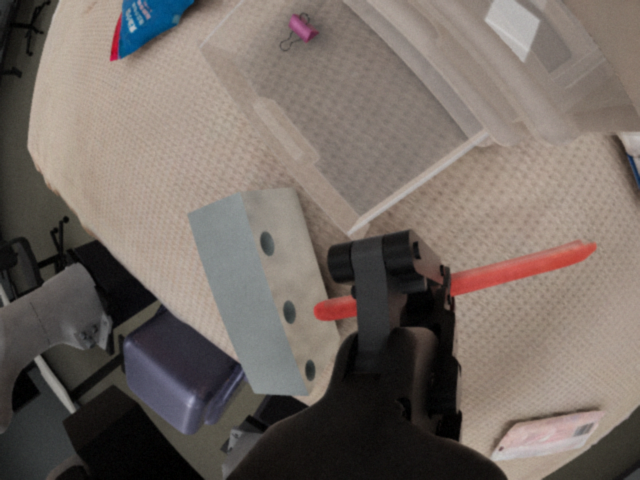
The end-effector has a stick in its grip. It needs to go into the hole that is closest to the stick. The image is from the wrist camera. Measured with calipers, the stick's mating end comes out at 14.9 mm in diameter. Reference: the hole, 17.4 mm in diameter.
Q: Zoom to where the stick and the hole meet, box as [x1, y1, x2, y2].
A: [260, 250, 370, 360]
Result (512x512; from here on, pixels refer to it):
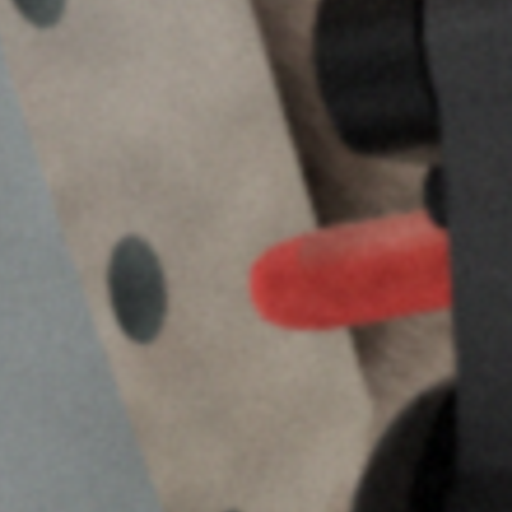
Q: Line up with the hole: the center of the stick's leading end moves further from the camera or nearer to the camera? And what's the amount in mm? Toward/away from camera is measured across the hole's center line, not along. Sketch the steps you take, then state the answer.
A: Leading end at [262, 290], hole at [138, 289]
Gap along the axis ≈ 20.2 mm
Pushed straight in, it lands at [145, 304]
Its miss has a component of 5.0 px further from the camera
Scale that way ≈ 3.24 px/mm
Offset = 5.0 / 3.24 = 1.5 mm
Answer: Nearer, 1.5 mm
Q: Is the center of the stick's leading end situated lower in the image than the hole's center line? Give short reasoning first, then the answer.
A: Leading end at [262, 290], hole at [138, 289]
Gap along the axis ≈ 20.2 mm
Pushed straight in, it lands at [145, 304]
Its miss has a component of 16.1 px toward the bottom of the picture
Scale that way ≈ 6.4 px/mm
Offset = 16.1 / 6.4 = 2.5 mm
Answer: Yes
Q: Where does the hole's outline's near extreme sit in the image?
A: [108, 292]
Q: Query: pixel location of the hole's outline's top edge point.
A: [131, 233]
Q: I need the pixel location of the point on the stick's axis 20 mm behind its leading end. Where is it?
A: [388, 270]
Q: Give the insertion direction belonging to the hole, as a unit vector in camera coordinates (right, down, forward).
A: [-0.90, 0.22, 0.37]
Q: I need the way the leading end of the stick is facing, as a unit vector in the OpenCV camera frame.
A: [-0.91, 0.23, 0.35]
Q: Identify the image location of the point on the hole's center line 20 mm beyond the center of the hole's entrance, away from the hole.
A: [254, 274]
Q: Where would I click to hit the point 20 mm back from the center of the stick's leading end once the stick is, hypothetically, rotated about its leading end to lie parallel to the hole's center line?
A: [387, 272]
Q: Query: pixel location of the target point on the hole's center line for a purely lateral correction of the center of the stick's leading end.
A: [255, 274]
